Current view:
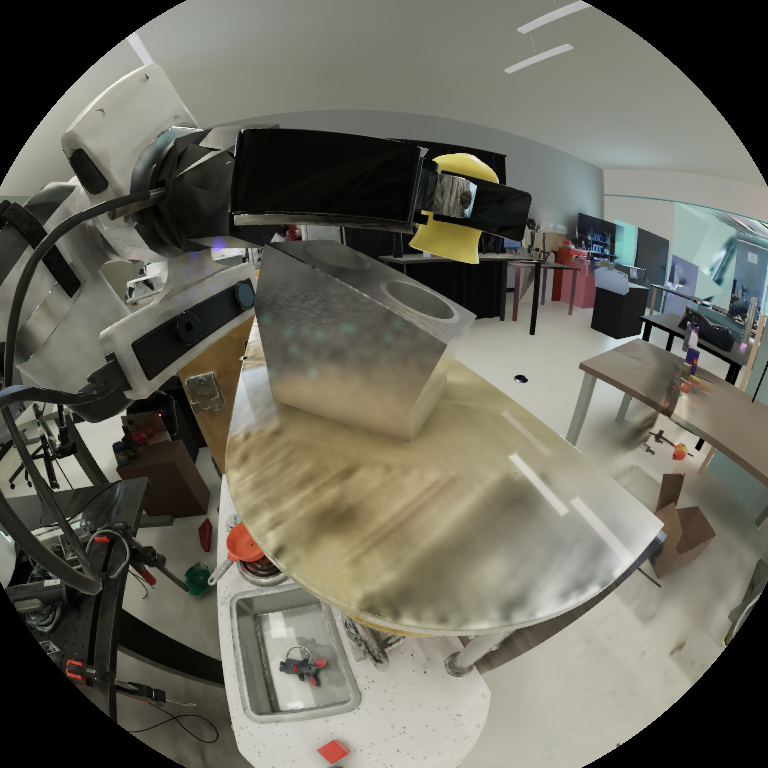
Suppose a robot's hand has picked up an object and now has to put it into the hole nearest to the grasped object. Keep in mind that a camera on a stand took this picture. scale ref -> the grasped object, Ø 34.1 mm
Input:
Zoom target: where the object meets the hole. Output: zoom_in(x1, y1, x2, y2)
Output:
zoom_in(310, 130, 560, 380)
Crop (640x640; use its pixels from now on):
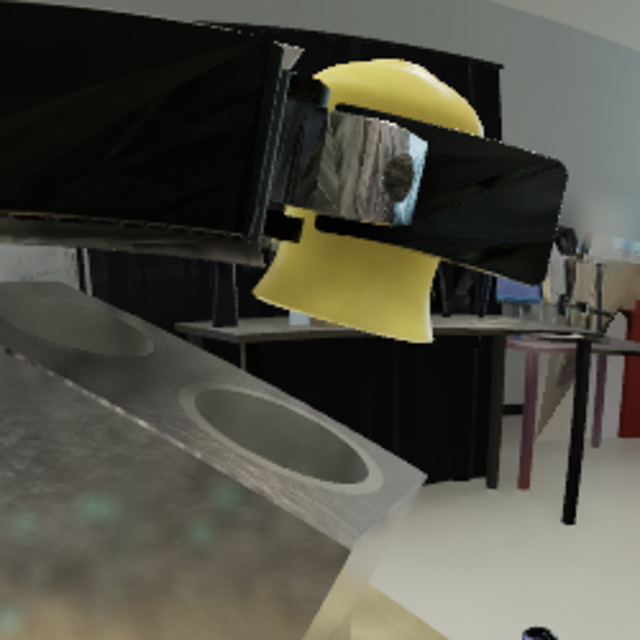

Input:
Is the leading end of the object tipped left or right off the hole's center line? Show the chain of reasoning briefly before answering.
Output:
Leading end at x=342, y=316
30 mm back along its center line: x=381, y=162
If it were straight, that would be at x=409, y=172
The difference has a component of 30.4 px left
At about 5.73 px/mm, that's 30.4 / 5.73 = 5.3 mm
Its tail end leans asin(5.3 / 30) = 10° that way, so its leading end points right
Final answer: right

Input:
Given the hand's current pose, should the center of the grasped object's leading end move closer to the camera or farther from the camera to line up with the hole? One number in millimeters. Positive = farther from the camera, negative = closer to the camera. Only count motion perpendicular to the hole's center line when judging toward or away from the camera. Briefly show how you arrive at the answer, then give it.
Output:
Leading end at x=342, y=316, hole at x=283, y=432
Gap along the axis ≈ 23.8 mm
Pushed straight in, it lands at x=291, y=426
Its miss has a component of 9.8 px farther from the camera
Scale that way ≈ 1.52 px/mm
Offset = 9.8 / 1.52 = 6.4 mm
Final answer: -6.4

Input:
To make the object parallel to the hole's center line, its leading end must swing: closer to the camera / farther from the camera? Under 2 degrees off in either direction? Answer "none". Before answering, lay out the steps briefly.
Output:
If it were straight, the object would be seen about 82° from end-on
It's seen about 85° from end-on
Its tail end leans 85 - 82 = 3° farther from the camera, so its leading end points closer to the camera
Final answer: farther
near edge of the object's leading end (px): x=338, y=324
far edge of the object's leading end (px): x=346, y=310
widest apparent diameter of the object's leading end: 187 px
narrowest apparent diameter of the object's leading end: 16 px
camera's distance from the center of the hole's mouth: 14.3 cm
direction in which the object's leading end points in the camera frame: [-0.19, 0.82, 0.53]
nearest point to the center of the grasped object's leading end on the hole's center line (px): x=336, y=318
